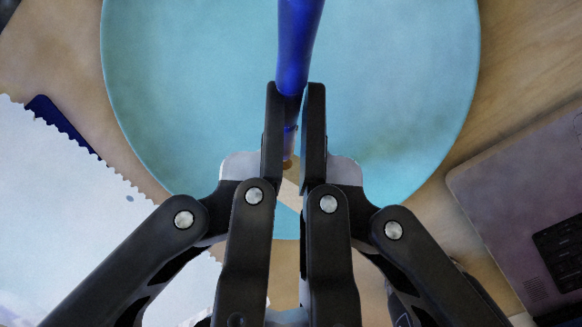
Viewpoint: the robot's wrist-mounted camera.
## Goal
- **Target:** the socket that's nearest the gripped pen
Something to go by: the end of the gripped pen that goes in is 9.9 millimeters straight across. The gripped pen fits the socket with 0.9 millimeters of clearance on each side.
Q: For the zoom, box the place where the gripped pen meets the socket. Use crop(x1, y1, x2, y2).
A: crop(230, 80, 330, 180)
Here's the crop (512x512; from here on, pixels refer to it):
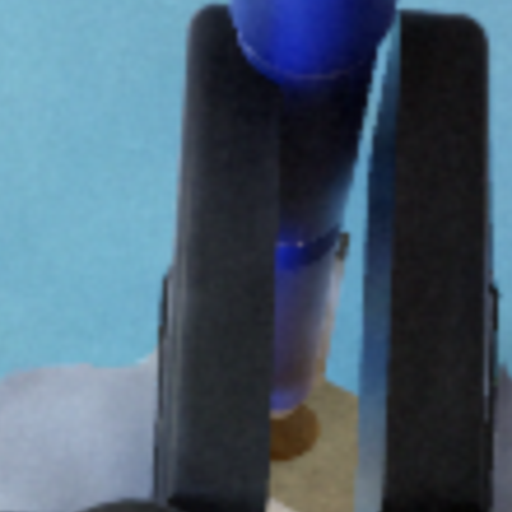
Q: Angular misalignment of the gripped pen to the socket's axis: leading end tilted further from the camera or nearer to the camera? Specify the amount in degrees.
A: 26.4° further
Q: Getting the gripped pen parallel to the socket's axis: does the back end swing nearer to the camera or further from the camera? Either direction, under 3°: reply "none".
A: further
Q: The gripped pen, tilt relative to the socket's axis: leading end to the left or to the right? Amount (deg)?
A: 1.8° left
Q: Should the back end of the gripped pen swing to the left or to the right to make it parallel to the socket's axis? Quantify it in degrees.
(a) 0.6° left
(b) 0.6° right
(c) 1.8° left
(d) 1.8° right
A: c
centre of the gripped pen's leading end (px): (273, 395)
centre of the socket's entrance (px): (275, 428)
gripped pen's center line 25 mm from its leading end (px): (281, 327)
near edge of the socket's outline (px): (275, 462)
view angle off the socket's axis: 42.5°
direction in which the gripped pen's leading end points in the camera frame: [-0.06, 0.28, 0.96]
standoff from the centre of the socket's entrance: 6.3 mm
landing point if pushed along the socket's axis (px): (273, 428)
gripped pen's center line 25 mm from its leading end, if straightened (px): (274, 244)
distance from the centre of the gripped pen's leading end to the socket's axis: 0.3 mm
